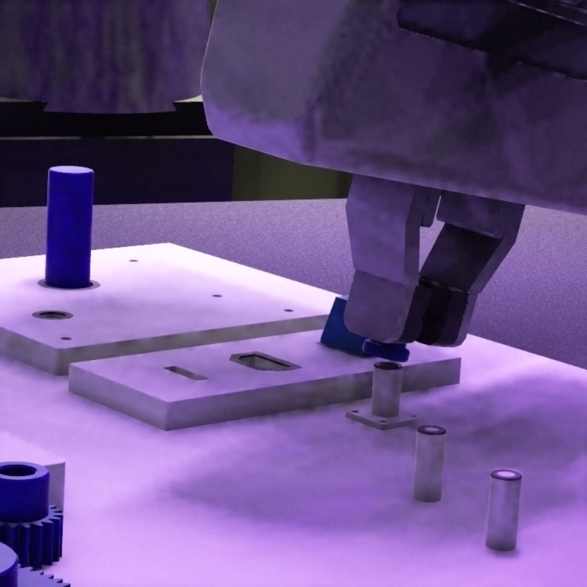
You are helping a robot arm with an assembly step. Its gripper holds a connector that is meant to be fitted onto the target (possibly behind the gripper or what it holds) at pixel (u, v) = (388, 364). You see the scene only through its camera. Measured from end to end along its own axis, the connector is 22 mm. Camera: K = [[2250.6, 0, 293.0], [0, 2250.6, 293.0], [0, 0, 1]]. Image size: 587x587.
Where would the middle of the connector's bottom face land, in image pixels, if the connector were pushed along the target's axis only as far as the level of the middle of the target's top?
[384, 365]
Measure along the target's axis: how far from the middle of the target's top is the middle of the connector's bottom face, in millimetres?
3 mm
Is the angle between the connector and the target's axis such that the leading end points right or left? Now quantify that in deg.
left, 10°
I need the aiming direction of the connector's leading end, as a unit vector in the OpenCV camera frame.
[-0.24, 0.96, 0.10]
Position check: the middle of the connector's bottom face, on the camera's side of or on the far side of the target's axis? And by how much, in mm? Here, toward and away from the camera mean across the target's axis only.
camera's side, 2 mm
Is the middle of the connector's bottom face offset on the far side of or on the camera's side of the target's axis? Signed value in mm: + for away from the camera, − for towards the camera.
-2
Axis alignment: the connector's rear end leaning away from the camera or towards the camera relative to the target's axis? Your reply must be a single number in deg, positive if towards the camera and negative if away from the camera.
-7
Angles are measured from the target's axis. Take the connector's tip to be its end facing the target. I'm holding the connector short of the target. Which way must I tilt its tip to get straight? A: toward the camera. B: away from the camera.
B
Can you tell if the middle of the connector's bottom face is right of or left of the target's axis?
left
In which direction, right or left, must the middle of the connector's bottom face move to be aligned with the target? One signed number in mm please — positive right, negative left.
1
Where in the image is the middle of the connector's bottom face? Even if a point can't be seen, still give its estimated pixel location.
[384, 356]
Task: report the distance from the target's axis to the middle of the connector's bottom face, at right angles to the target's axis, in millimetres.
2 mm
